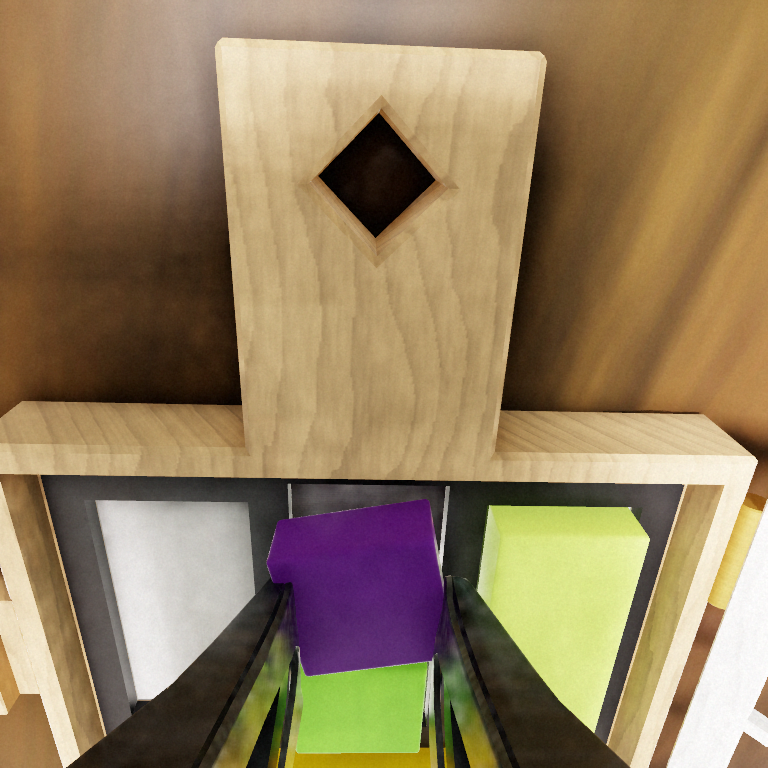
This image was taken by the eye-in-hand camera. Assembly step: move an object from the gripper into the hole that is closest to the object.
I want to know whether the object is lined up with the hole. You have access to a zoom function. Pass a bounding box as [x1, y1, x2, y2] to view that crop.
[150, 390, 460, 700]
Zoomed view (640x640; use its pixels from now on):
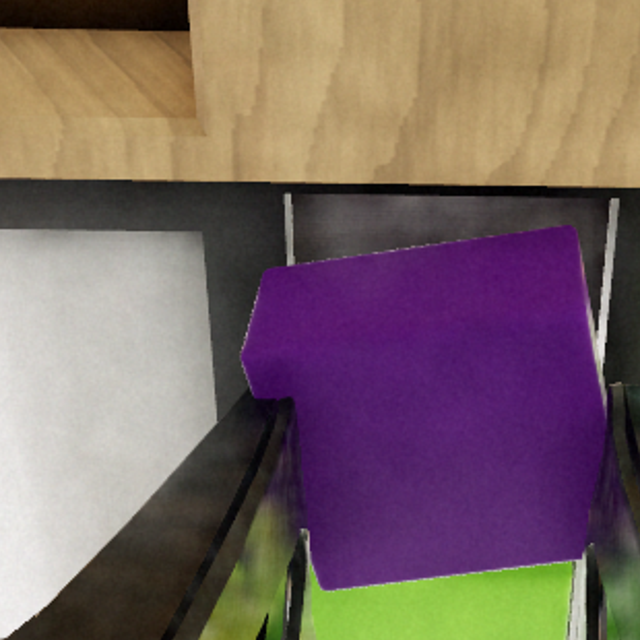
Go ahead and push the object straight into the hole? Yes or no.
No. Roll the object 12° clockwise, as seen from its tail end. Then slide it straight in.
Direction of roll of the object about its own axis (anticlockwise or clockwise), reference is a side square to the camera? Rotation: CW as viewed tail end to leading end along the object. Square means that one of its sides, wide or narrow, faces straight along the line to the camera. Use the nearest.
anticlockwise
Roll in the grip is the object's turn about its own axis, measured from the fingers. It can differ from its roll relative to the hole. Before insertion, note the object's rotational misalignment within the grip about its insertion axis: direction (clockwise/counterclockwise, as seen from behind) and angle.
Counterclockwise, 12°
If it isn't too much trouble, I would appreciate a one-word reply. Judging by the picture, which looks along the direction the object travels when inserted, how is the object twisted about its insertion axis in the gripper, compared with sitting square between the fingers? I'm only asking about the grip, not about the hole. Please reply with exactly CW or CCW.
CCW
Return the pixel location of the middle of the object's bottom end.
[447, 364]
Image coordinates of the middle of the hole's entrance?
[448, 328]
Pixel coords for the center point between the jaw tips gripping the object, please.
[444, 446]
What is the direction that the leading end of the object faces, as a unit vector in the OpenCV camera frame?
[0.00, -0.42, 0.91]
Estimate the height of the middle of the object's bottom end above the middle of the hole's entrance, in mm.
4.8 mm
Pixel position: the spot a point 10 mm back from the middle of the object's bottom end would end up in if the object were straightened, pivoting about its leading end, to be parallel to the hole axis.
[447, 450]
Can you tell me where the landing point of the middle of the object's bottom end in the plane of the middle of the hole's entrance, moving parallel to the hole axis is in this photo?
[447, 328]
